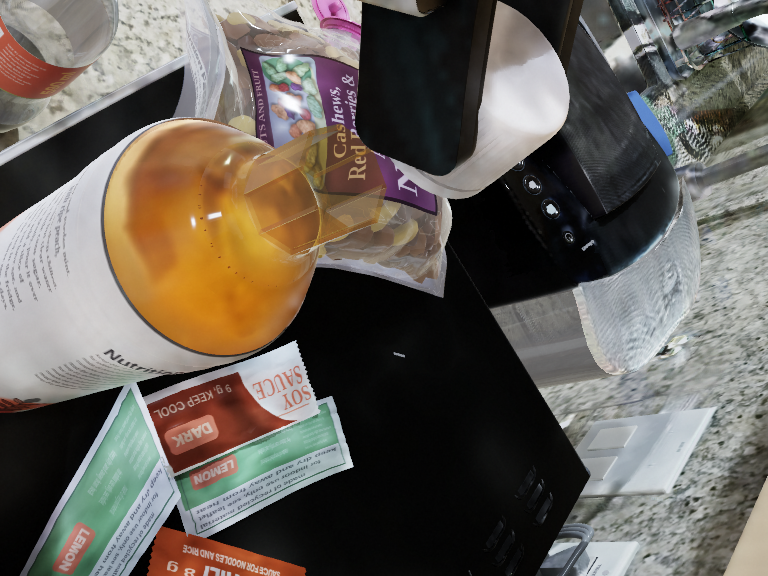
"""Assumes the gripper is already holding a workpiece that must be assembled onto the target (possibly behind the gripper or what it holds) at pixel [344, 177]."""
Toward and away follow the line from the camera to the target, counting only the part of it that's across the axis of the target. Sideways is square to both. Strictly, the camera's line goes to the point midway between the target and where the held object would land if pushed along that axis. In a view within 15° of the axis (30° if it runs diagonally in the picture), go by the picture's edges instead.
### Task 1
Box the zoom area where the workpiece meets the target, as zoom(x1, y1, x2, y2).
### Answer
zoom(250, 0, 610, 360)
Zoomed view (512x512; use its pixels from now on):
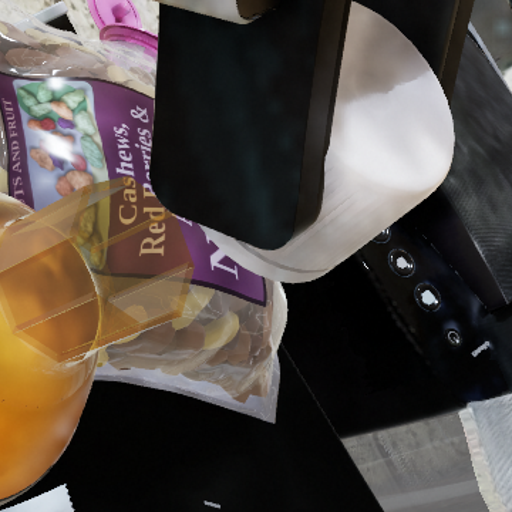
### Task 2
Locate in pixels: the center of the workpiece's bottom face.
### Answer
(263, 186)
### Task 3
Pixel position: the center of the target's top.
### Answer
(134, 252)
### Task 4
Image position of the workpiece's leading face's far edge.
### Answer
(325, 155)
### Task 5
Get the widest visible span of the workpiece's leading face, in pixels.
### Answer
216
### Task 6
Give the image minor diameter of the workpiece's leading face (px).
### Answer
142
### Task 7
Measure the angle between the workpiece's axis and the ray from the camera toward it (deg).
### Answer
50
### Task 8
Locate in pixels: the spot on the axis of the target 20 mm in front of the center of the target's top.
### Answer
(224, 210)
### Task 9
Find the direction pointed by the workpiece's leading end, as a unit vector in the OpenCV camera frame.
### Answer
[-0.54, 0.38, 0.75]
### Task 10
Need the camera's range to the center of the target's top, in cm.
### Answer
20.8 cm
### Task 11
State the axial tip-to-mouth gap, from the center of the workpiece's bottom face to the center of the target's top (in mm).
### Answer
28.8
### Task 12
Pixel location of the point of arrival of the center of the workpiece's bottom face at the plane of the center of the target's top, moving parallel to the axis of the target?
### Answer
(130, 248)
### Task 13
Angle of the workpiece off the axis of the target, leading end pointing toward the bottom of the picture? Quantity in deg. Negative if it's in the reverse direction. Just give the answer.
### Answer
12
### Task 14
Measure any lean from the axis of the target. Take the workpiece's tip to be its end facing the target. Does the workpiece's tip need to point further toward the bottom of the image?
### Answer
No
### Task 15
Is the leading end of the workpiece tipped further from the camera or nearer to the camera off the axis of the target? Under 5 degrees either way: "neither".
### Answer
neither
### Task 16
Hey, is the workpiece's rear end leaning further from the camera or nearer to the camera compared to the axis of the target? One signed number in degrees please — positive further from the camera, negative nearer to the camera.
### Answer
-3
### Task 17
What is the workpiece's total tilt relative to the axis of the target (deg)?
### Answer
13
